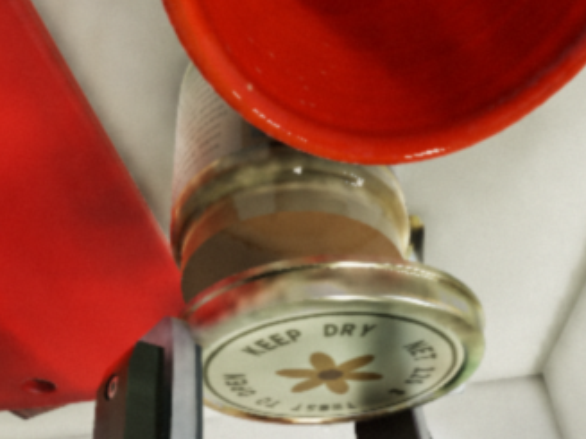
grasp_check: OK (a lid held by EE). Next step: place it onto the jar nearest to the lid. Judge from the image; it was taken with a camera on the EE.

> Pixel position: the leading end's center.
(327, 344)

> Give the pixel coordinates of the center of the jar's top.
(295, 291)

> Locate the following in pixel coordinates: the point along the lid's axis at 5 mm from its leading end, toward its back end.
(329, 362)

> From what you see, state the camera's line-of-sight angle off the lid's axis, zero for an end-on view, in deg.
63 degrees

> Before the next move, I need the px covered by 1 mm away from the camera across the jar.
2.0

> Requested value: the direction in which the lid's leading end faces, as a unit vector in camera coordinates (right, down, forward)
[-0.07, -0.90, 0.44]

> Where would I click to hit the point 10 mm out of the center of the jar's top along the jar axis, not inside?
(297, 319)

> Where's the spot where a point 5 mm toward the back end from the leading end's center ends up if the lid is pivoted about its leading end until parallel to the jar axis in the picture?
(329, 361)

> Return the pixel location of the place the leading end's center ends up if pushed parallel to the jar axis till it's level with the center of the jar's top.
(317, 246)

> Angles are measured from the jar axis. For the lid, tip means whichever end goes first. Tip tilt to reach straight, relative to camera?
4° away from the camera.

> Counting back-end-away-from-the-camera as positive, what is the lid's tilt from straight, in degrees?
4 degrees

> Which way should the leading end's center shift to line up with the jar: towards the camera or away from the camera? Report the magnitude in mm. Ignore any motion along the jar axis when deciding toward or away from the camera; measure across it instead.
Away, 19 mm

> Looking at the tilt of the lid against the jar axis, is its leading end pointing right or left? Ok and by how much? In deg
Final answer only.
Right, 1 degree
